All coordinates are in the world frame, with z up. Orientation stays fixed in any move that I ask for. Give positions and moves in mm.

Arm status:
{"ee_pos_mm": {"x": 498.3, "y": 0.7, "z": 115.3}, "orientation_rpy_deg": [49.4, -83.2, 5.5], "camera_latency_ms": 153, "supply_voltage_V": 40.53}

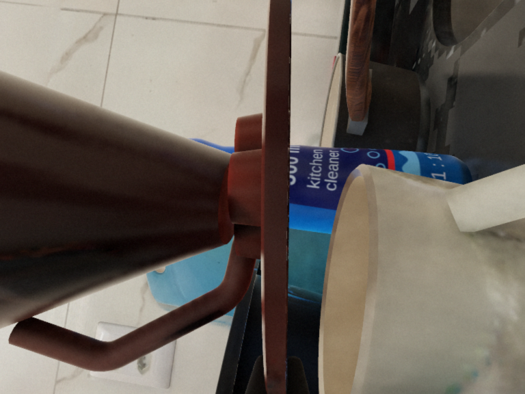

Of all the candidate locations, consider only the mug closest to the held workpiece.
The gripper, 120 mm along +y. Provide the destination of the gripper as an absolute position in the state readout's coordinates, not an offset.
{"x": 498.3, "y": 120.7, "z": 115.3}
